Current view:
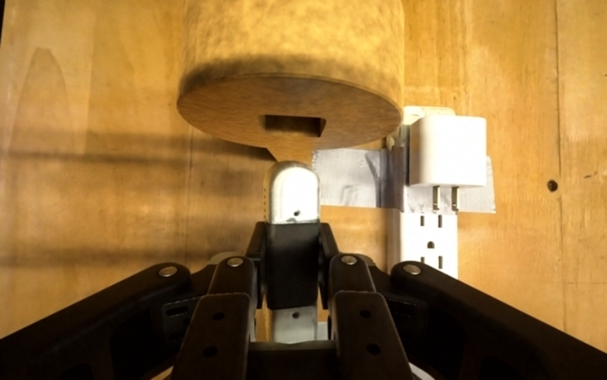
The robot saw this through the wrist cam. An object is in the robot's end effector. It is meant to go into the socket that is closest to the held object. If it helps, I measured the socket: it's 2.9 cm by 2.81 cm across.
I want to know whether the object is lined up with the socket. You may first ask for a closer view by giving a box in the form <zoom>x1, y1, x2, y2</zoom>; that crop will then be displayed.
<zoom>200, 30, 550, 380</zoom>
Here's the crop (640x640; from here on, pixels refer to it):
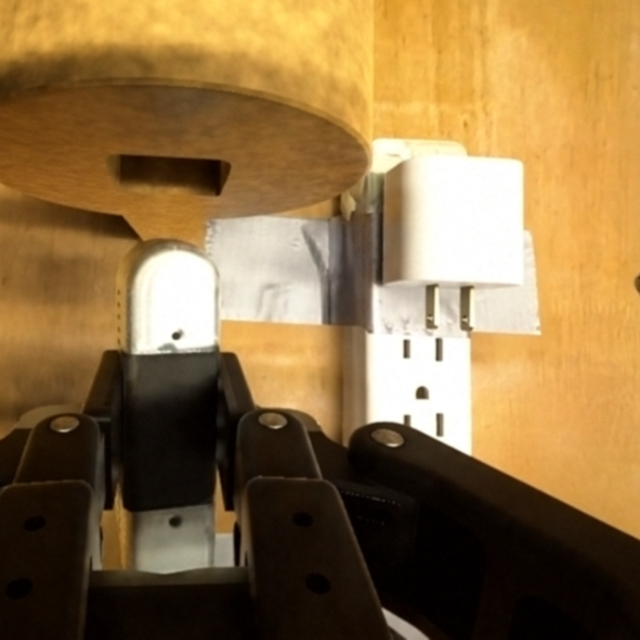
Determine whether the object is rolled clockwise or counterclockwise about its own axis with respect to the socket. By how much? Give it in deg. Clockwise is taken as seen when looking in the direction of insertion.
10 deg clockwise
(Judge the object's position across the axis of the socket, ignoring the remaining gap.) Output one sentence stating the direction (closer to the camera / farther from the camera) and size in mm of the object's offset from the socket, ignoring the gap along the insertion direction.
The object is 5 mm farther from the camera.
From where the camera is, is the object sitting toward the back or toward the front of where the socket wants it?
back
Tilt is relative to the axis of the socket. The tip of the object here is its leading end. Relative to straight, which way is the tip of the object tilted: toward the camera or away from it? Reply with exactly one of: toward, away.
toward
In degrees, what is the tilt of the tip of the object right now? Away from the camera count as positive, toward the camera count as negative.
-11°
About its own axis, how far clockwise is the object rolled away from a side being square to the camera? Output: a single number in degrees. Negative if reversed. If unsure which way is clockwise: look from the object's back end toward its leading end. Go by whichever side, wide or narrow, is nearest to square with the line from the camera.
+10
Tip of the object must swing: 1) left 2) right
2
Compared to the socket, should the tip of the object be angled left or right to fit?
Right.
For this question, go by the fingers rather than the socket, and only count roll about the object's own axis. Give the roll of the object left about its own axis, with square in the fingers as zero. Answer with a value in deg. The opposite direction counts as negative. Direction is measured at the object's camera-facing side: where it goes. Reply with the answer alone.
-10
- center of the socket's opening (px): (168, 177)
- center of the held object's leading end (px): (166, 238)
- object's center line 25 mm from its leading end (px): (166, 337)
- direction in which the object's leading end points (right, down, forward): [0.01, -0.99, -0.11]
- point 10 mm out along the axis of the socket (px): (166, 219)
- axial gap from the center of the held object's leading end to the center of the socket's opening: 14 mm
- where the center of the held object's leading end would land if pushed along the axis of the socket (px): (169, 184)
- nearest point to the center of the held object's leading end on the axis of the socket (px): (166, 234)
